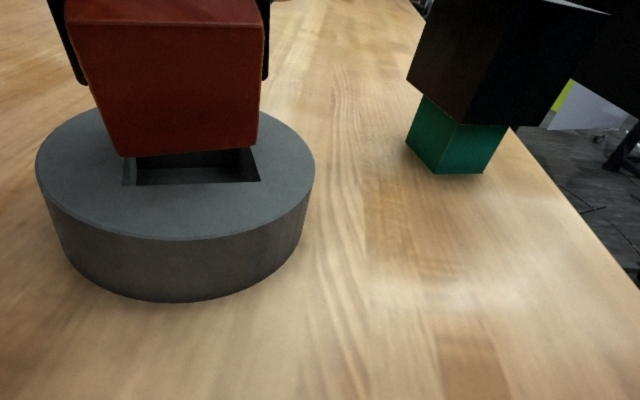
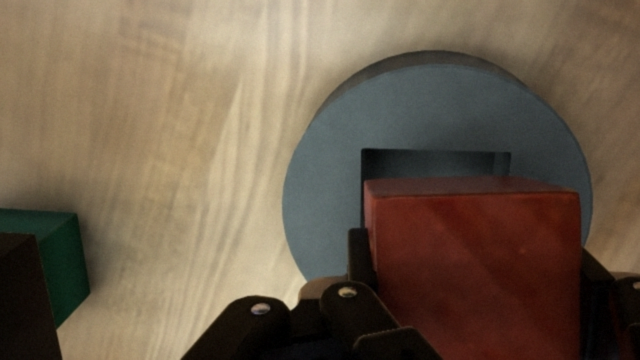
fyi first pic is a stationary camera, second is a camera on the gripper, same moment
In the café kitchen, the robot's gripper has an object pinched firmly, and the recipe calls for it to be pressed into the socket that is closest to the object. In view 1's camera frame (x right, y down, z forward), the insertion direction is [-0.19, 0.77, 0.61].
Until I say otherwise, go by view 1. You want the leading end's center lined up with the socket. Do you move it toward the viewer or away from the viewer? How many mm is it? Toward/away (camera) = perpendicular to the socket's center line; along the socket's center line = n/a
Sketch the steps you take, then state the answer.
View 1: leading end at (184, 108), socket at (191, 148)
View 2: leading end at (439, 250), socket at (431, 217)
Let g be the gap along the axis, d the offset away from view 1's camera, and s the offset to the right in view 1
s ≈ -2.2 mm
In view 1 it looks 16.3 mm out along the axis: 0.85 g + 0.53 d = 16.3
In view 2 it looks 11.2 mm out along the axis: 0.42 g + 0.89 d - 0.19 s = 11.2
Solving: g = 16.5 mm, d = 4.3 mm
So: 4.3 mm toward
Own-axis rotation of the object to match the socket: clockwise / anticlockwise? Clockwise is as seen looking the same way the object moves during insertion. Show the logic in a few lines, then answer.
Across its leading end, its midline runs from (117, 112) to (245, 104)
Matched to the socket, that would run from (117, 110) to (245, 106)
So it's rolled about 3° anticlockwise
So: clockwise
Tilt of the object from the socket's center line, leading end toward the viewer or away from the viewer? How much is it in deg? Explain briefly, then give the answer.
If it were straight, the object would be seen about 64° from end-on
It's seen about 48° from end-on
Its tail end leans 64 - 48 = 16° toward the viewer, so its leading end points away from the viewer
So: 16° away
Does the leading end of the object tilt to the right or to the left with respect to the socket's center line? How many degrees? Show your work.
Leading end at (184, 108)
30 mm back along its center line: (174, 40)
If it were straight, that would be at (181, 31)
The difference has a component of 6.6 px to the left
At about 3.08 px/mm, that's 6.6 / 3.08 = 2.1 mm
Its tail end leans asin(2.1 / 30) = 4° that way, so its leading end points to the right
So: 4° right
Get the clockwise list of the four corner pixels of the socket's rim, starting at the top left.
(129, 118), (241, 121), (261, 181), (120, 186)
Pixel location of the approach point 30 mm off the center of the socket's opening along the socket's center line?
(189, 80)
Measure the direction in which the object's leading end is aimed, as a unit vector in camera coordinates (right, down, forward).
[-0.20, 0.56, 0.80]
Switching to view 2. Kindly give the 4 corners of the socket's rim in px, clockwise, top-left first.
(361, 148), (512, 151), (497, 283), (359, 276)
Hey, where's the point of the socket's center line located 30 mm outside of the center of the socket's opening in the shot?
(437, 258)
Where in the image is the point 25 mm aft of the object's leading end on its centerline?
(454, 270)
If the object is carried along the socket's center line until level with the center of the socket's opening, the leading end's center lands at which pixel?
(436, 229)
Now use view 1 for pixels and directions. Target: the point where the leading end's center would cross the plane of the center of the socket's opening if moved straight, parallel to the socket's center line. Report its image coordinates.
(186, 142)
